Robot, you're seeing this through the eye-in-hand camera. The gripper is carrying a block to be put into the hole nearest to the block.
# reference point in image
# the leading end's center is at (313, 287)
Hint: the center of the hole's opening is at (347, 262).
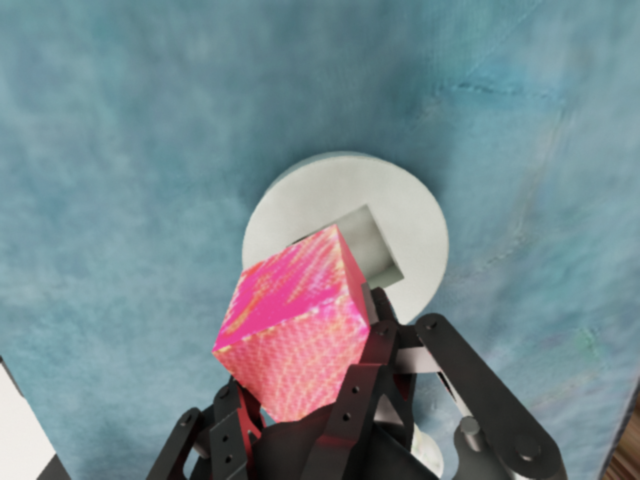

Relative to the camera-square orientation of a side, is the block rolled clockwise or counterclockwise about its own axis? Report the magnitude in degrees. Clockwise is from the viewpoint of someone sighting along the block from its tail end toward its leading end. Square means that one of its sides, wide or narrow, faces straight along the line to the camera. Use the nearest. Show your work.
Across its leading end, its midline runs from (269, 307) to (359, 266)
Square to the camera, that would run from (261, 289) to (363, 286)
So it's rolled about 27° counterclockwise
Answer: 27° counterclockwise
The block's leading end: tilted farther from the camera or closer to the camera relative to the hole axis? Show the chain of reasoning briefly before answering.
If it were straight, the block would be seen about 30° from end-on
It's seen about 35° from end-on
Its tail end leans 35 - 30 = 5° farther from the camera, so its leading end points closer to the camera
Answer: Closer
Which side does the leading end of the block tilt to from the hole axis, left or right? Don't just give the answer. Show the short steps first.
Leading end at (313, 287)
50 mm back along its center line: (314, 343)
If it were straight, that would be at (316, 336)
The difference has a component of 3.4 px left
At about 1.94 px/mm, that's 3.4 / 1.94 = 1.8 mm
Its tail end leans asin(1.8 / 50) = 2° that way, so its leading end points right
Answer: Right
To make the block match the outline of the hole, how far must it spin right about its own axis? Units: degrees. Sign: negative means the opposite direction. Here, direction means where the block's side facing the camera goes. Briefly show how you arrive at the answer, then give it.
Across its leading end, its midline runs from (269, 307) to (359, 266)
Matched to the hole, that would run from (269, 307) to (359, 266)
So it's rolled about 0°
Answer: 0
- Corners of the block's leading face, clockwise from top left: (240, 270), (335, 222), (379, 303), (294, 340)
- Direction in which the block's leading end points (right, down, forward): [-0.03, -0.43, 0.90]
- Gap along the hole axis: 34.2 mm
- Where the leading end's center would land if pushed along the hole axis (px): (311, 265)
